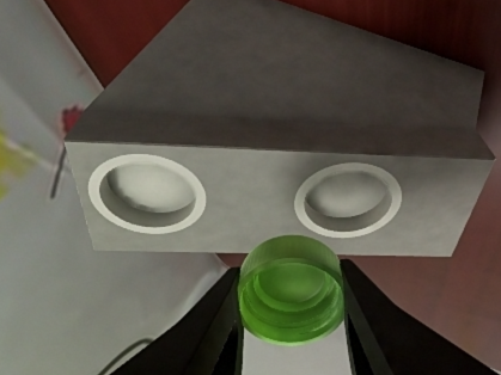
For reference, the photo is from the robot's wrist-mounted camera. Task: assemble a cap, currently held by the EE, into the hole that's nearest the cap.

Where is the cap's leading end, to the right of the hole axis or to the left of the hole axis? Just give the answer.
Left
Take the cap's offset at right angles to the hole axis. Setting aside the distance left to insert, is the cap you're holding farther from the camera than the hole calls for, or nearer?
Nearer
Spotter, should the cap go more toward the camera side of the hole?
No
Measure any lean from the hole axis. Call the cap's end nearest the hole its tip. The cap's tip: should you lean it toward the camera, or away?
toward
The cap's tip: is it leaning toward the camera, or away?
away
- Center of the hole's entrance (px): x=348, y=202
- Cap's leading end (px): x=291, y=273
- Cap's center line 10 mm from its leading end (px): x=292, y=297
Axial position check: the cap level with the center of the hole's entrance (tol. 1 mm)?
No
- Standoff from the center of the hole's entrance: 29 mm
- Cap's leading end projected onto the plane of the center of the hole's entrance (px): x=289, y=203
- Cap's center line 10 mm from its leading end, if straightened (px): x=293, y=303
